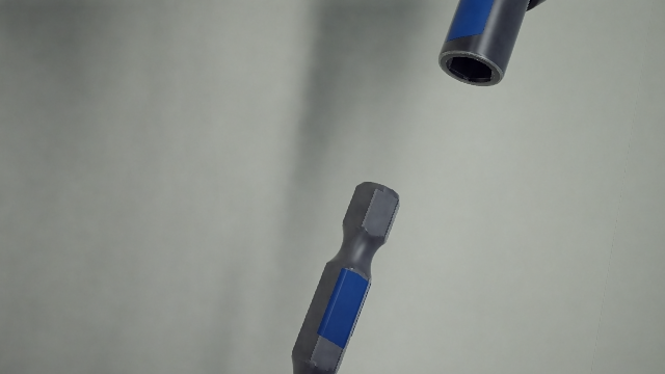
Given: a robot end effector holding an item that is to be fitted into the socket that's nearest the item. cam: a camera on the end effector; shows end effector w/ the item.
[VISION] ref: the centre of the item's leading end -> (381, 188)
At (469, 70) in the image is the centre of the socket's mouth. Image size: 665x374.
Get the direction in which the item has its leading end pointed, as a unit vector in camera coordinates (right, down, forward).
[0.36, -0.91, 0.22]
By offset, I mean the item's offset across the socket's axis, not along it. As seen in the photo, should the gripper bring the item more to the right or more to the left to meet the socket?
It should bring it more to the right.
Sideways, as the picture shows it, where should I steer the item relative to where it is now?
Further right
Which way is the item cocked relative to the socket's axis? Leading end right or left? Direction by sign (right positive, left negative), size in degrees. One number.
1
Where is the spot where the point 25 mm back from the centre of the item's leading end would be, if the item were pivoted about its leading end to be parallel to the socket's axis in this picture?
(318, 359)
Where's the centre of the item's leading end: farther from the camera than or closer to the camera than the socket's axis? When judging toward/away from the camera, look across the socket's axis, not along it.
Closer
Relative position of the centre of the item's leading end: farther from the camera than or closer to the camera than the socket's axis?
Closer
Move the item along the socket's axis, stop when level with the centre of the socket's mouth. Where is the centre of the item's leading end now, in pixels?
(432, 50)
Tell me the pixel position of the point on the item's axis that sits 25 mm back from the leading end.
(316, 358)
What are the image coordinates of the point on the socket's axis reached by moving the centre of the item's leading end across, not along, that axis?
(421, 207)
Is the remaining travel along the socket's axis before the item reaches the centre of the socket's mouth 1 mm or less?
No
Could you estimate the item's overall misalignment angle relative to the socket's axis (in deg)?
1°
